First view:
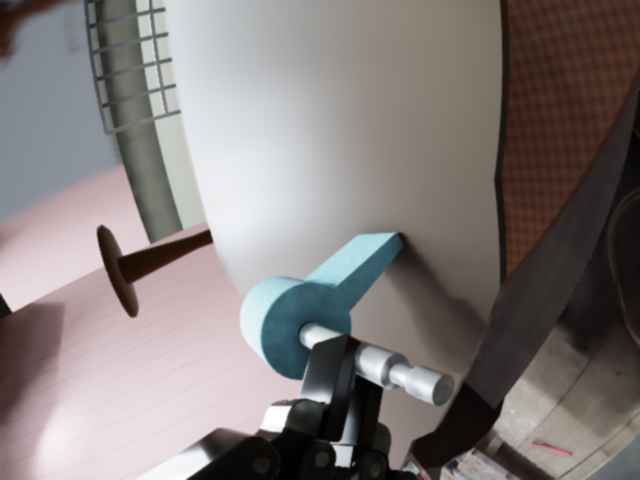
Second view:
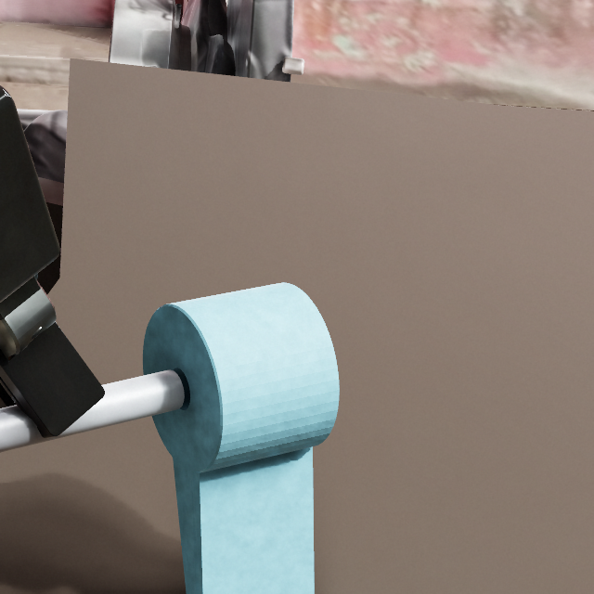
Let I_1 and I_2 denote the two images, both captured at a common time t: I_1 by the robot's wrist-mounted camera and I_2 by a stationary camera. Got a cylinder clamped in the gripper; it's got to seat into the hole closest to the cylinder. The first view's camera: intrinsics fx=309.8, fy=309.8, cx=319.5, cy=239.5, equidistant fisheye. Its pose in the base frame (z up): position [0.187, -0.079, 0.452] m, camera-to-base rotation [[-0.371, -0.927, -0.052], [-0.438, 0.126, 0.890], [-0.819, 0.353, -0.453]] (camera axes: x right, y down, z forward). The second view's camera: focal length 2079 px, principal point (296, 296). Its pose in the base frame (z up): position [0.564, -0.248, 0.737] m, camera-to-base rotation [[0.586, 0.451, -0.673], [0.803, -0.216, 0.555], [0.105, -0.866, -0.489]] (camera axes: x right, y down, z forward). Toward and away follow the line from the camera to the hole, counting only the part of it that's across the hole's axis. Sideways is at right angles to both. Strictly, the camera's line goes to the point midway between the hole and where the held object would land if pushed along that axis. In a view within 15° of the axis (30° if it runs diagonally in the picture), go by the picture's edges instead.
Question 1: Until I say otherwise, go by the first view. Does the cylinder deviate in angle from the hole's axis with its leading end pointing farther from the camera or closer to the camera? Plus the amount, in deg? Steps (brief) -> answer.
Leading end at (310, 334)
50 mm back along its center line: (367, 360)
If it were straight, that would be at (373, 366)
The difference has a component of 7.4 px closer to the camera
At about 2.02 px/mm, that's 7.4 / 2.02 = 3.7 mm
Its back end leans asin(3.7 / 50) = 4° that way, so its leading end points farther from the camera
Final answer: Farther, 4°

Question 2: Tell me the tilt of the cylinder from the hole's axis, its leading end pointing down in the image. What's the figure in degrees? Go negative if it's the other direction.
1
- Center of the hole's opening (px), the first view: (309, 333)
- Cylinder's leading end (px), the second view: (174, 389)
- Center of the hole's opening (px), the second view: (180, 389)
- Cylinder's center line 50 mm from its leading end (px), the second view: (24, 424)
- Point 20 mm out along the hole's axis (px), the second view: (119, 401)
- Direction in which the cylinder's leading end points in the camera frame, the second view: [0.82, -0.18, 0.54]
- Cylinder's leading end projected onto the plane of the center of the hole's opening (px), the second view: (180, 388)
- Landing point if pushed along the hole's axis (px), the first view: (308, 333)

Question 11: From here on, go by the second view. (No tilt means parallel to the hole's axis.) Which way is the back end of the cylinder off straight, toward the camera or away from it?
Toward the camera, by 4°.
